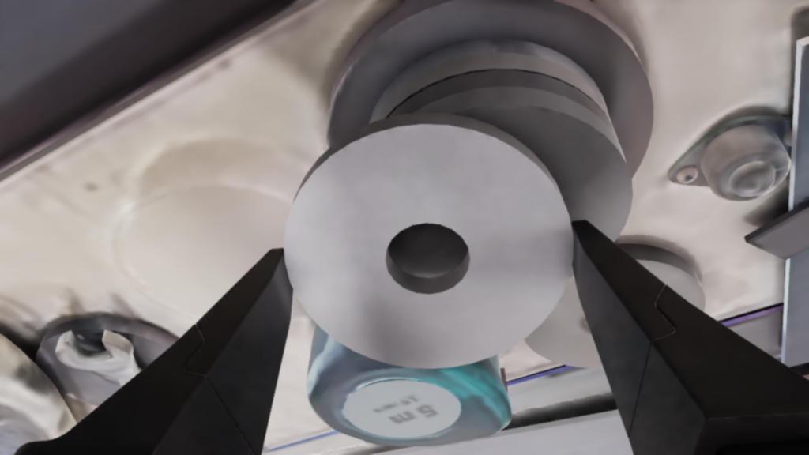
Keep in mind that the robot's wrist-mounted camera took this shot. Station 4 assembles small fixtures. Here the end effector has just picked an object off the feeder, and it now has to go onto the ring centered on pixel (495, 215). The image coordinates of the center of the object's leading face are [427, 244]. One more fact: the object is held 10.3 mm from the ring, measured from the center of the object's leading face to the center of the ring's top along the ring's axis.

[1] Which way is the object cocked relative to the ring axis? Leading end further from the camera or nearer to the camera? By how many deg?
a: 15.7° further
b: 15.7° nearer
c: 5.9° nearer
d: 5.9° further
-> a
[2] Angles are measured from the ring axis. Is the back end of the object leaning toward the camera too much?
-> Yes
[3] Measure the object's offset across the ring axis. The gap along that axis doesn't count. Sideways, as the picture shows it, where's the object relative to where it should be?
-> Too far left
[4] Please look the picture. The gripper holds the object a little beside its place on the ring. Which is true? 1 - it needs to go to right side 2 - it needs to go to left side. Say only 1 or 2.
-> 1
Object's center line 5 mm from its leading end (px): [427, 254]
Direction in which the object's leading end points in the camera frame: [0.03, -0.50, 0.86]
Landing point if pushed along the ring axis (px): [427, 216]
